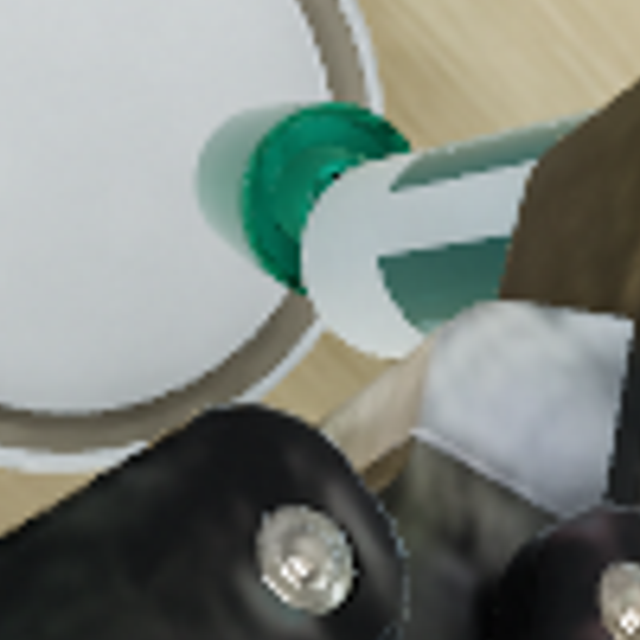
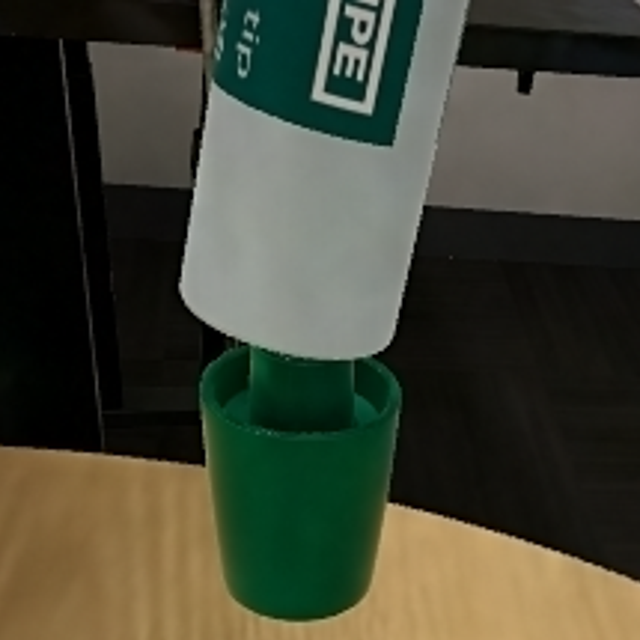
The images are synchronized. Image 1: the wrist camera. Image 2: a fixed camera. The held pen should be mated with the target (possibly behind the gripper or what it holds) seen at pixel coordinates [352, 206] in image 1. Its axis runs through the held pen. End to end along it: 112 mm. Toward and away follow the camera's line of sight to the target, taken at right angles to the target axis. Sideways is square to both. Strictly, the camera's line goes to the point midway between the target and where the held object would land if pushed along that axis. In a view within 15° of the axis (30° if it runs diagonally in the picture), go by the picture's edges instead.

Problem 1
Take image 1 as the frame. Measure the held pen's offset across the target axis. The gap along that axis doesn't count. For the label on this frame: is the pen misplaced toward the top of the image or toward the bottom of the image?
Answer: Bottom

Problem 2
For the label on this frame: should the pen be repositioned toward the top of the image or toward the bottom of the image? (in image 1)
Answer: Top

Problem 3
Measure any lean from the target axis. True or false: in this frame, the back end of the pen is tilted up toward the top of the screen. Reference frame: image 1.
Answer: True

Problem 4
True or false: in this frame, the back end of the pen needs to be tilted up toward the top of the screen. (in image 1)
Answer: False

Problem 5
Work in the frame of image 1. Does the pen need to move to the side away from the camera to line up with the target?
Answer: No

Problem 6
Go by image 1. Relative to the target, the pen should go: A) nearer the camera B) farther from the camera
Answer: A

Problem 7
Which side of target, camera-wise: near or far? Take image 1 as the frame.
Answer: Far.
